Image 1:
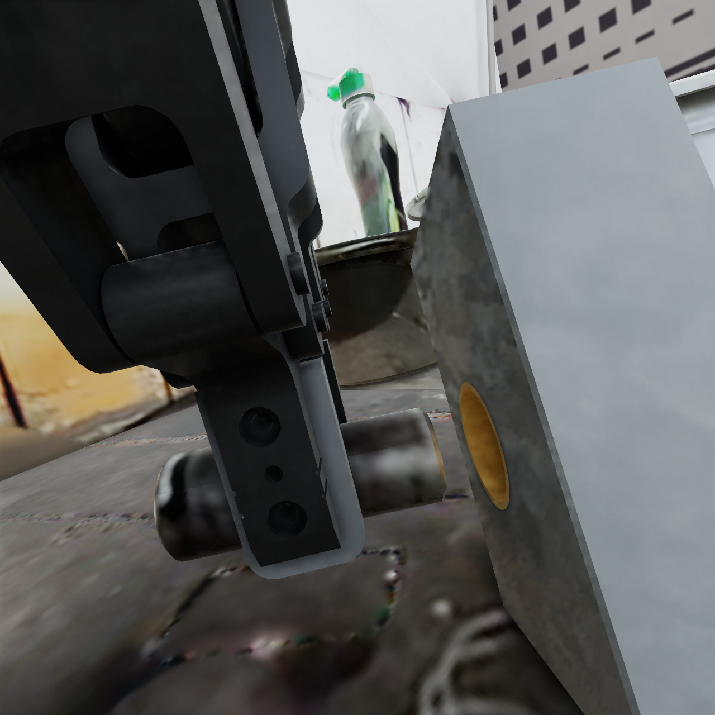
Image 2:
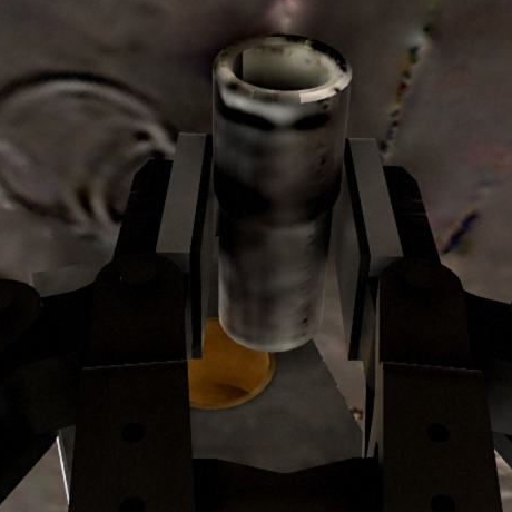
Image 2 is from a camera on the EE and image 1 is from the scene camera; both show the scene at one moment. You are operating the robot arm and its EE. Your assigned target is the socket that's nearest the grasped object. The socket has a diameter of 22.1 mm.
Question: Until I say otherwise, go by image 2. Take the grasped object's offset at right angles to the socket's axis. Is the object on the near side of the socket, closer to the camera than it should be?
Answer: No
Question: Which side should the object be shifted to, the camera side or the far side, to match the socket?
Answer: The camera side, 4.4 mm.
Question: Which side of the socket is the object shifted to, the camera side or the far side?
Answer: The far side, 4.4 mm.
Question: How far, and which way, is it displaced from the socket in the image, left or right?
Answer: 11.2 mm right
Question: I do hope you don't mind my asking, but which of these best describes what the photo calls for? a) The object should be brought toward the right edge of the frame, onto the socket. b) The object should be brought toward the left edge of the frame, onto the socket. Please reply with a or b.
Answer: b
